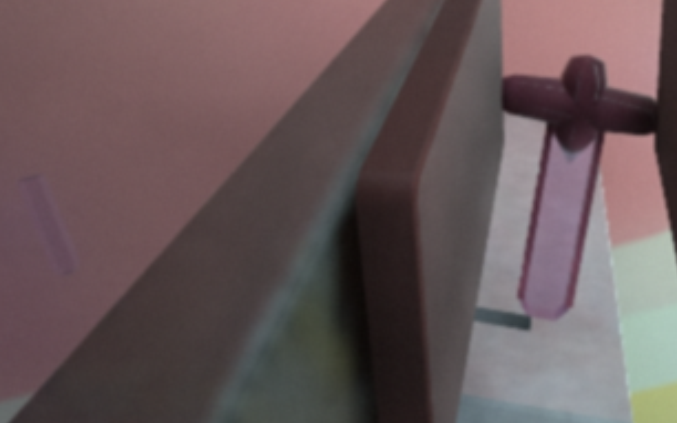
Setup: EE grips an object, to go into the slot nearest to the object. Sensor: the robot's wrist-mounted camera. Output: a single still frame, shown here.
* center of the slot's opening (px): x=502, y=318
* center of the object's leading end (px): x=542, y=313
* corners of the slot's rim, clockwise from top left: x=475, y=306, x=531, y=316, x=530, y=331, x=472, y=321
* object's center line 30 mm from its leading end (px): x=586, y=66
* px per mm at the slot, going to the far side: 5.1
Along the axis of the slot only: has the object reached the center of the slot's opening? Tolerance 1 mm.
no
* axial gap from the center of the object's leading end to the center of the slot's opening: 4 mm
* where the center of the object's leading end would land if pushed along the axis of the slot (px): x=535, y=347
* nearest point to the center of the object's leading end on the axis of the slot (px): x=508, y=285
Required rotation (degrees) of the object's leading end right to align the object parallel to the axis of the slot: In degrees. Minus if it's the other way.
-1
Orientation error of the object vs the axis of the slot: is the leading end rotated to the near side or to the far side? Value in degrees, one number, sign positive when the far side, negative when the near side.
0
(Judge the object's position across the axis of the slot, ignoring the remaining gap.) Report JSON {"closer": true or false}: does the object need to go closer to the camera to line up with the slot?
{"closer": false}
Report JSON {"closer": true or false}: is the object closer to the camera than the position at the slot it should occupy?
{"closer": true}
